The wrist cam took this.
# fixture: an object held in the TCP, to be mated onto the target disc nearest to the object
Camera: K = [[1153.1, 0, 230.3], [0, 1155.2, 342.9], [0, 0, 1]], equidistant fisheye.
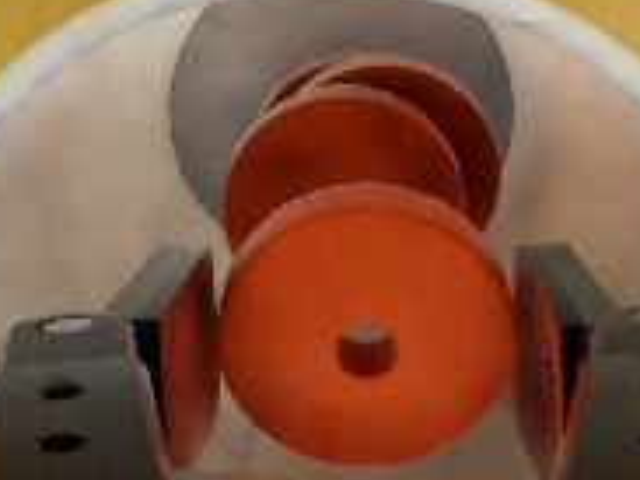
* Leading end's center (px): (365, 312)
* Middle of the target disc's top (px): (344, 219)
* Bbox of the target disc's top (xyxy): [224, 102, 466, 328]
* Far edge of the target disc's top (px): (343, 328)
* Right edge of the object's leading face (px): (508, 314)
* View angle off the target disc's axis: 22°
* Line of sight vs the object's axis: 30°
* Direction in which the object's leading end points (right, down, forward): [0.09, -0.52, 0.85]
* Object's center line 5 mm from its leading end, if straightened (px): (366, 330)

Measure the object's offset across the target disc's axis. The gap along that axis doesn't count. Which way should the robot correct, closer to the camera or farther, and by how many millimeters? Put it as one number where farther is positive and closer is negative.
-1.8 mm

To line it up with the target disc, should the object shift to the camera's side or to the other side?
the camera's side
